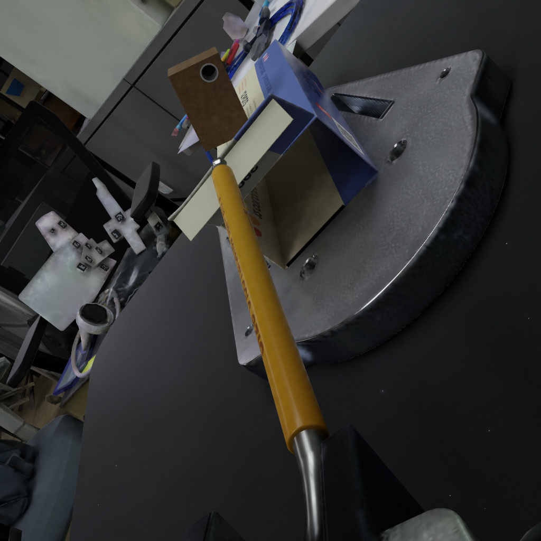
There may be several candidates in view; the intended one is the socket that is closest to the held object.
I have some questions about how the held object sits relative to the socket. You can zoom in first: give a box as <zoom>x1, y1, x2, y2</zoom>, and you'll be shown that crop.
<zoom>100, 20, 290, 210</zoom>
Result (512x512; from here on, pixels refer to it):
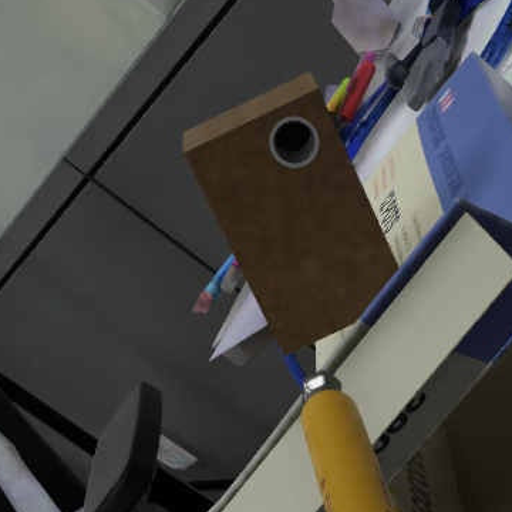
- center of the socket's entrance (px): x=294, y=142
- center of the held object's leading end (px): x=320, y=386
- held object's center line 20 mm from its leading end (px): x=337, y=441
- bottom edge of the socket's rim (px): x=295, y=163
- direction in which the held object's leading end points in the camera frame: [-0.18, -0.49, 0.85]
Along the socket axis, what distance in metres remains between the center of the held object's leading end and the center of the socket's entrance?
Hard to tell from nearly end-on: probably 0.1330 to 0.1710 m. A side view would settle it.
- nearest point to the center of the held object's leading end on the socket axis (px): x=353, y=312
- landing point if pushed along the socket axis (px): x=273, y=191
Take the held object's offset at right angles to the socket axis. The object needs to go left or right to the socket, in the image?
Right
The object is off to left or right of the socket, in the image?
Left
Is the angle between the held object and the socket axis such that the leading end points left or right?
left
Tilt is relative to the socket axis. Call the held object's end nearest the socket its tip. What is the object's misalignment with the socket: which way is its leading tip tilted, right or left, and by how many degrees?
Left, 2 degrees
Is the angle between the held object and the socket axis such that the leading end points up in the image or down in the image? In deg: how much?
4° up
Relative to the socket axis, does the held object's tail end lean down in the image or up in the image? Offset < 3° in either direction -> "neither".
down
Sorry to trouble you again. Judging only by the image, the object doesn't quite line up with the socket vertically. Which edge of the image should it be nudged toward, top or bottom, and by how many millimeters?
Top, 9.9 mm
